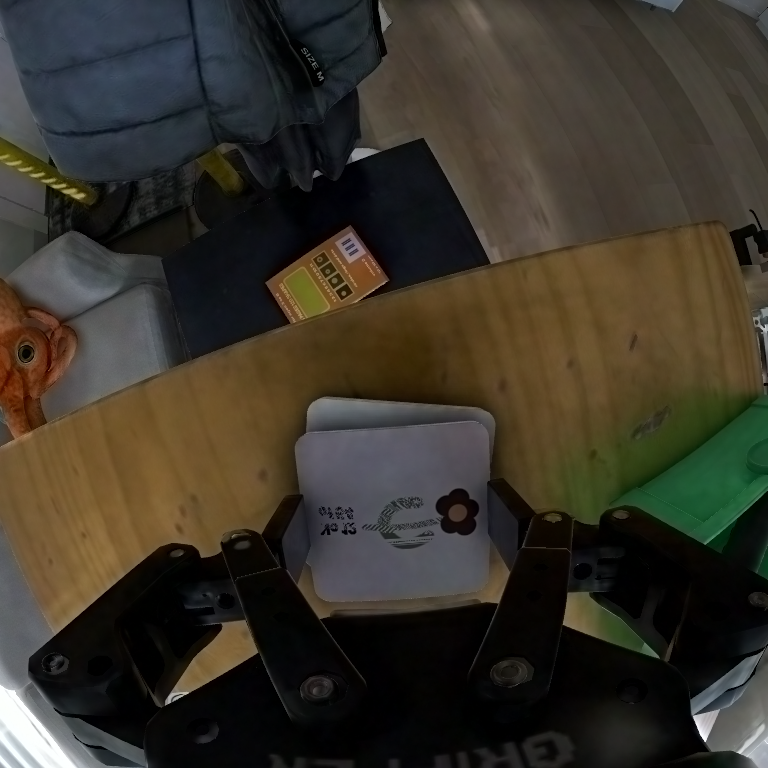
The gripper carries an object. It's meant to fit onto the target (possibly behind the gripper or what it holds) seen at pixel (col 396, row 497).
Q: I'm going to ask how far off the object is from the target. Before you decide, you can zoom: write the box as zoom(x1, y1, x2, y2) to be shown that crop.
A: zoom(180, 310, 600, 730)
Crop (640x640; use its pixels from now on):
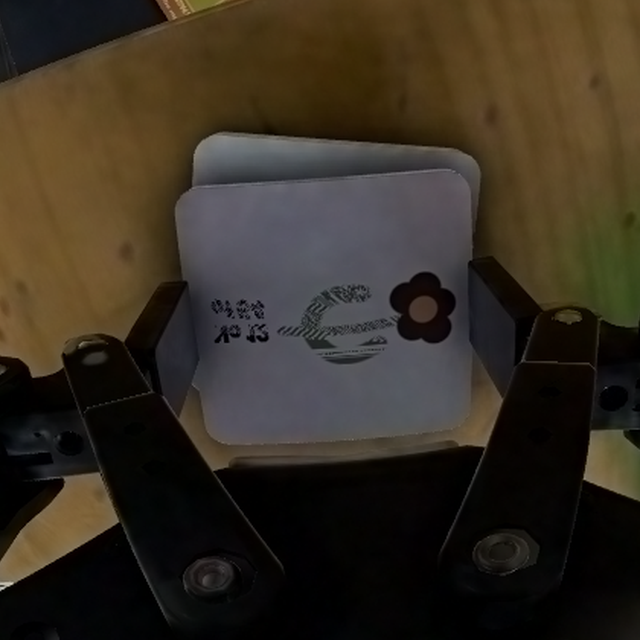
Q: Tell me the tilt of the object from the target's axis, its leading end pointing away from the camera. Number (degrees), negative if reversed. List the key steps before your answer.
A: If it were straight, the object would be seen about 23° from end-on
It's seen about 23° from end-on
Its tail end leans 23 - 23 = 0°
So: 0
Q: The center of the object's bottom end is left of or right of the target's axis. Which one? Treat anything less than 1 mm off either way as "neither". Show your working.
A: Leading end at (330, 316), target at (329, 285)
Gap along the axis ≈ 2.4 mm
Pushed straight on, it lands at (330, 313)
Its miss has a component of 0.3 px right
Scale that way ≈ 4.05 px/mm
Offset = 0.3 / 4.05 = 0.1 mm
So: neither
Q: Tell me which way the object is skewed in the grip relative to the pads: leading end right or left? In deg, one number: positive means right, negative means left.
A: 1
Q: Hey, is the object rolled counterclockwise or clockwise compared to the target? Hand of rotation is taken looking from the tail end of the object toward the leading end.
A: Counterclockwise
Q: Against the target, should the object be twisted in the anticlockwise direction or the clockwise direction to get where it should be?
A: clockwise
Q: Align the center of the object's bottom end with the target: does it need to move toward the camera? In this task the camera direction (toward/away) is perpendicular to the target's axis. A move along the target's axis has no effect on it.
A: Yes
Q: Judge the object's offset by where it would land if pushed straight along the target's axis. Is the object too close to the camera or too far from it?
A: Too far
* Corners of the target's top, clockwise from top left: (196, 129), (487, 155), (447, 411), (185, 390)
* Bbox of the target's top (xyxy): [185, 129, 487, 411]
